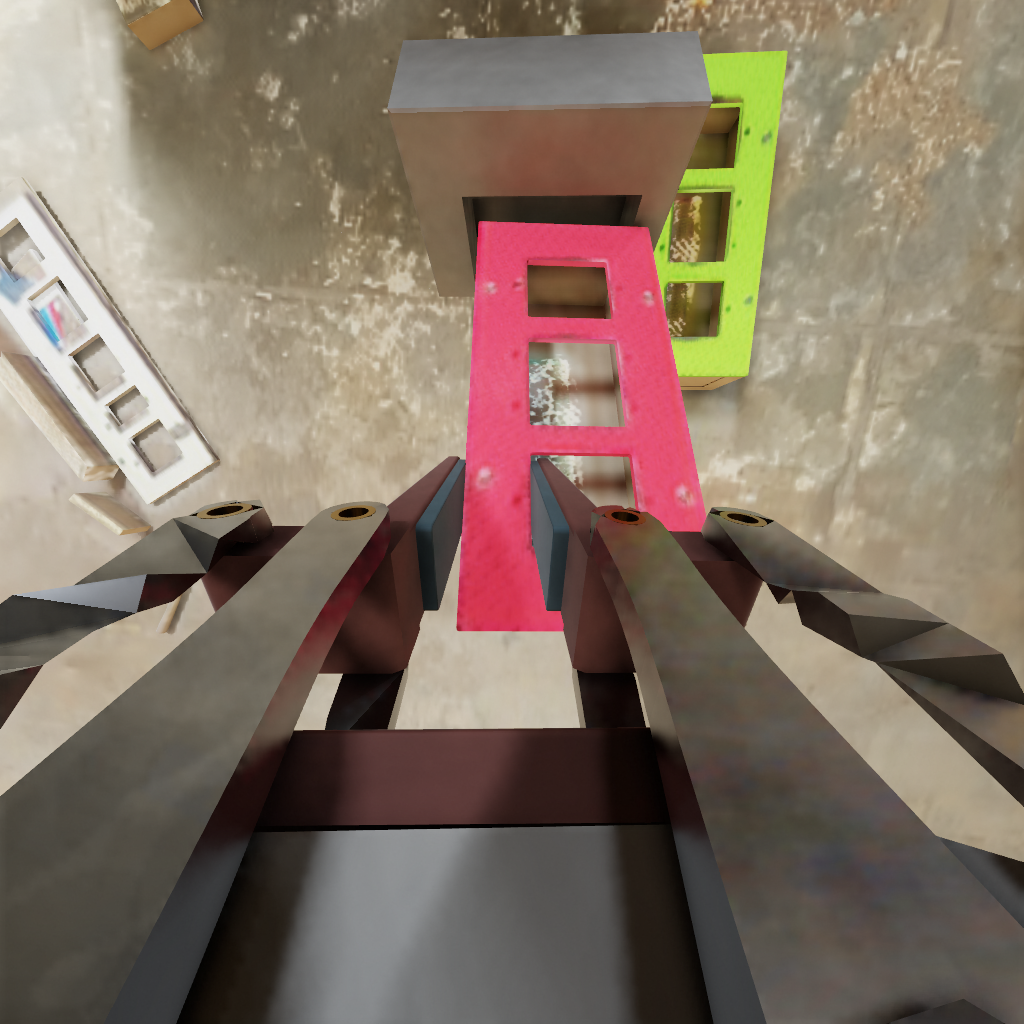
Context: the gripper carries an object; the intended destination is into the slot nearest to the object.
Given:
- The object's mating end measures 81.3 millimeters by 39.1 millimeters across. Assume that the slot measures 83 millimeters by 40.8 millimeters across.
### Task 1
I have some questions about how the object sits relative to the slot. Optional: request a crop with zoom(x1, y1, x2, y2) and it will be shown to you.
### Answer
zoom(460, 100, 860, 500)
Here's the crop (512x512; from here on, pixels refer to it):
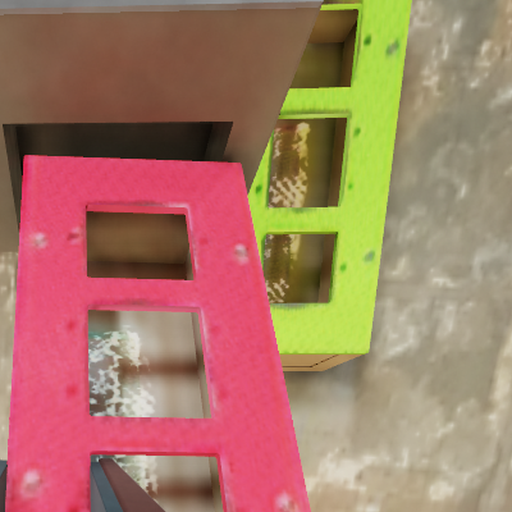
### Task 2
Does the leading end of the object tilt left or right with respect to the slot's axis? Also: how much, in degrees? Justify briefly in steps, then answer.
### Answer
Leading end at [124, 215]
50 mm back along its center line: [129, 307]
If it were straight, that would be at [124, 312]
The difference has a component of 5.5 px right
At about 2.63 px/mm, that's 5.5 / 2.63 = 2.1 mm
Its rear end leans asin(2.1 / 50) = 2° that way, so its leading end points left
Final answer: Left, 2°
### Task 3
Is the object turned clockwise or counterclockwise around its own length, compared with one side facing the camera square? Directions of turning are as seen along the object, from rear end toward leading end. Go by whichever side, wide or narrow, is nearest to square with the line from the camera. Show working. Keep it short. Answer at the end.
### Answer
Across its leading end, its midline runs from [27, 212] to [220, 218]
Square to the camera, that would run from [31, 234] to [226, 193]
So it's rolled about 13° clockwise
Final answer: Clockwise
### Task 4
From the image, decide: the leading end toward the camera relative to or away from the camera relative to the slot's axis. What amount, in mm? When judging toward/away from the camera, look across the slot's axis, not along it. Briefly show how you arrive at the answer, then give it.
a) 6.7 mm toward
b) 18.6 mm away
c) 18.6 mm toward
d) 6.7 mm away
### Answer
Leading end at [124, 215], slot at [111, 185]
Gap along the axis ≈ 7.5 mm
Pushed straight in, it lands at [124, 201]
Its miss has a component of 17.3 px away from the camera
Scale that way ≈ 2.6 px/mm
Offset = 17.3 / 2.6 = 6.7 mm
Final answer: d
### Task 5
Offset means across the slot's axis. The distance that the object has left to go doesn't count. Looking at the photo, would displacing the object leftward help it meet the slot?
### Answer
Yes
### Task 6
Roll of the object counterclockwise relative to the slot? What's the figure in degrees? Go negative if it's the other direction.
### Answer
-3
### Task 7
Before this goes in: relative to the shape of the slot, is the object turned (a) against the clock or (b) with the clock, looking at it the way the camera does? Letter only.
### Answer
b
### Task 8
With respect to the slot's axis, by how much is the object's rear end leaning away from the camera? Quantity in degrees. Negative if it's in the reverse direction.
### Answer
-2
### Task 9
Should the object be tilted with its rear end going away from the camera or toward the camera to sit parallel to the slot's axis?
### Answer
Away
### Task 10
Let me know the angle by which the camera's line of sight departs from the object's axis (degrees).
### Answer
34°
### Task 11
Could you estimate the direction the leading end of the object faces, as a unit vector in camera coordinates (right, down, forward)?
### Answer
[0.00, -0.95, 0.30]
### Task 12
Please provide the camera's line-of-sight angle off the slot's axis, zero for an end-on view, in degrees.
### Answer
34°
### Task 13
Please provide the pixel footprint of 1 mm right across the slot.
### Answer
2.5
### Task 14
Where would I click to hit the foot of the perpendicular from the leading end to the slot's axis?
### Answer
[111, 199]
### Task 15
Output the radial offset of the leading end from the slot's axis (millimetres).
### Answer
8.5 mm
